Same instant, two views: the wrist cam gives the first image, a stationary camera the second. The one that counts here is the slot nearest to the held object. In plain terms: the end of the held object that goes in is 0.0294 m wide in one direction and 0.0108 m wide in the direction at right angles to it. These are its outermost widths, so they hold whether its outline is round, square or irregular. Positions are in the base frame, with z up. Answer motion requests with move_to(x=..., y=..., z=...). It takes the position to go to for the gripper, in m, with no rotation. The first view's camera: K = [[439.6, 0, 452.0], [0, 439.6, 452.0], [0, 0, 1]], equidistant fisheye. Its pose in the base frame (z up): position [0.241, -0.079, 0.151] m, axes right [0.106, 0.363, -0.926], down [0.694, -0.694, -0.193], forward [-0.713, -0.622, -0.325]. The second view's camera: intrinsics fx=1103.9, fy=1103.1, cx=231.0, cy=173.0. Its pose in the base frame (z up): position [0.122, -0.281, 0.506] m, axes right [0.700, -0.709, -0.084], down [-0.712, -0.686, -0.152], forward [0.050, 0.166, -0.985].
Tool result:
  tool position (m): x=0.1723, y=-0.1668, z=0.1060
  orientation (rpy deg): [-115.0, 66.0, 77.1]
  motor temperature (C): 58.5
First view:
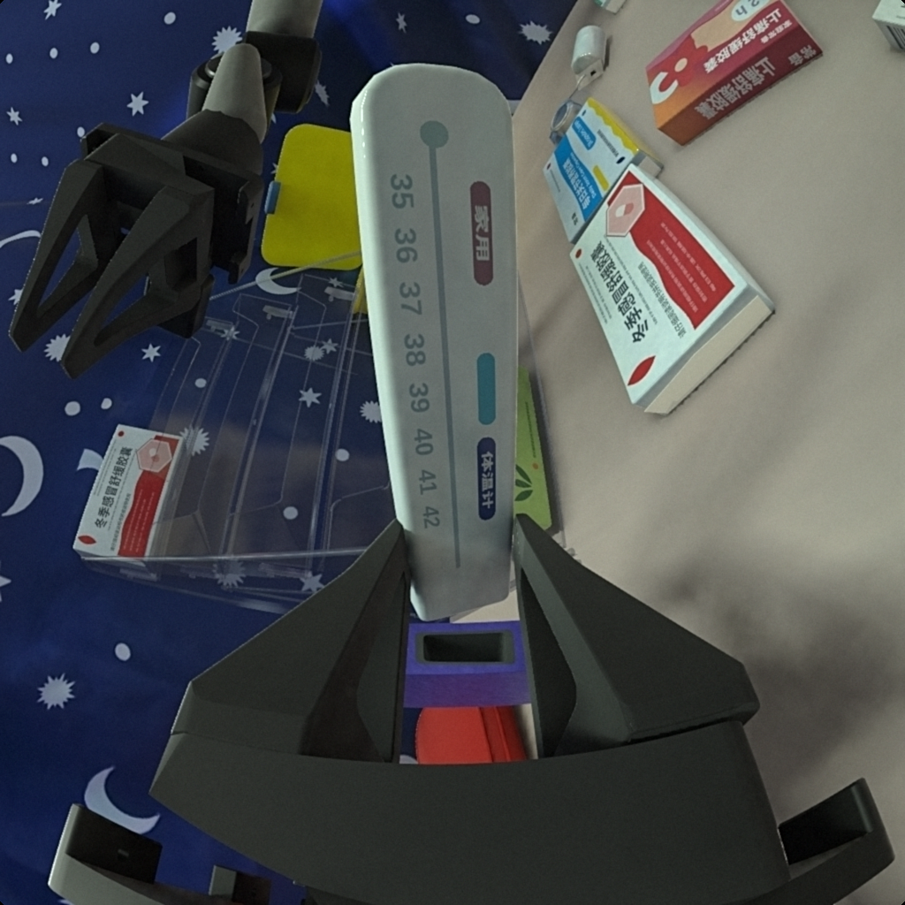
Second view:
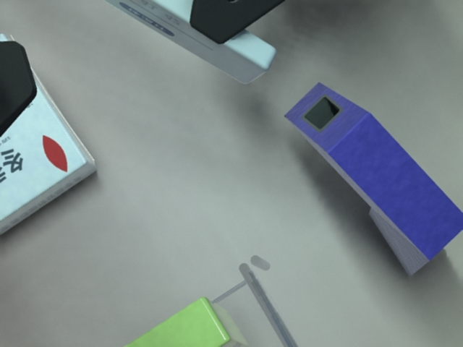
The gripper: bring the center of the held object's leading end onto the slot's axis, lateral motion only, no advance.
move_to(x=0.1770, y=-0.1671, z=0.1066)

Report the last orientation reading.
[-115.0, 66.0, 77.1]
